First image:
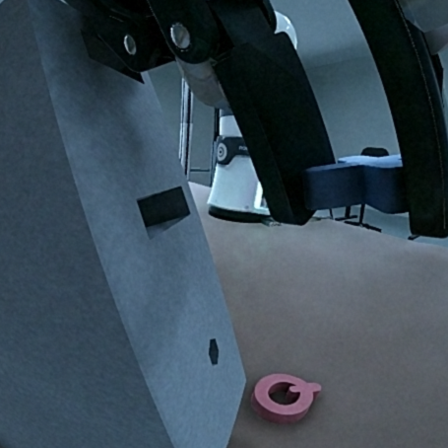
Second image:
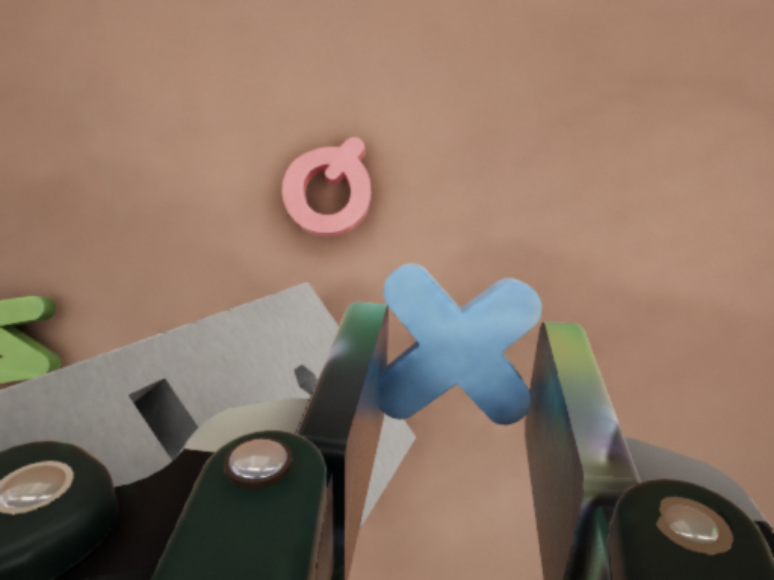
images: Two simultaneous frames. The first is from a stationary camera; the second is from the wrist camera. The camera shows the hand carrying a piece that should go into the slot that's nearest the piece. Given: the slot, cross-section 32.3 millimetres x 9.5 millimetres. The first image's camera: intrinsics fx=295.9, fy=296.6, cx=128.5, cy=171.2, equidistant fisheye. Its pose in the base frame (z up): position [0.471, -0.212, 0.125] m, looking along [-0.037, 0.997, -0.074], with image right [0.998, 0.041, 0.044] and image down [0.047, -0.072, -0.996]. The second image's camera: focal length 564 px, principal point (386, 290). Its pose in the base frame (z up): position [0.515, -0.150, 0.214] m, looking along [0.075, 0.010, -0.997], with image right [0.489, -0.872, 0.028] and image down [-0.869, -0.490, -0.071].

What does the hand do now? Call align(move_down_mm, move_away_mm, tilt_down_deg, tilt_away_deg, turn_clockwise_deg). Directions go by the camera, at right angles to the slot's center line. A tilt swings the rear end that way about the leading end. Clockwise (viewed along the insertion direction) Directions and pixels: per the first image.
align(-5.9, 9.5, -11, -7, 4)

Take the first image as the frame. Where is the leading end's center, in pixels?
(304, 189)

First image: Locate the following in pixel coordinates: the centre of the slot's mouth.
(168, 208)

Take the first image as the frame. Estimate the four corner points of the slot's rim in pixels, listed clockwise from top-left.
(135, 199), (181, 185), (190, 214), (149, 240)

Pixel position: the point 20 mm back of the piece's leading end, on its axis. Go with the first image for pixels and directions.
(386, 176)

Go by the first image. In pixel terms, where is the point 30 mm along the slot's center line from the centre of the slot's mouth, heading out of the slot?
(277, 170)

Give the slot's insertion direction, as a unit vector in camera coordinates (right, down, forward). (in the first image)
[-0.83, 0.33, 0.46]

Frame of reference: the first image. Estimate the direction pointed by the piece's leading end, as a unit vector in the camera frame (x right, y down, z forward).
[-0.92, 0.13, 0.37]

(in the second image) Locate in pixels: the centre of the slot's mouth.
(197, 460)

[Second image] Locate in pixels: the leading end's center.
(383, 403)

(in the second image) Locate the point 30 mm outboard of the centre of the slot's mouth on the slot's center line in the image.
(318, 376)

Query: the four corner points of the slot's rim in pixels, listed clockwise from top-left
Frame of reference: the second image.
(127, 395), (164, 377), (262, 520), (233, 551)

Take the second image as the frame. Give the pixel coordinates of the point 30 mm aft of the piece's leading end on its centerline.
(522, 284)

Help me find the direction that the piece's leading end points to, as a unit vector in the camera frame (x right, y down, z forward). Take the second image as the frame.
[-0.74, 0.66, 0.13]

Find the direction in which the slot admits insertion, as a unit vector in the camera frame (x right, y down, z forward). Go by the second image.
[-0.76, 0.55, 0.34]

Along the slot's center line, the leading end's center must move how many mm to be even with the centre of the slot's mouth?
34.2 mm

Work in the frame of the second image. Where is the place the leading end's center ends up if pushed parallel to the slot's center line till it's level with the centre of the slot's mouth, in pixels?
(244, 492)

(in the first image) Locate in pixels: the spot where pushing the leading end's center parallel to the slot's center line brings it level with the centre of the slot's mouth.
(160, 235)
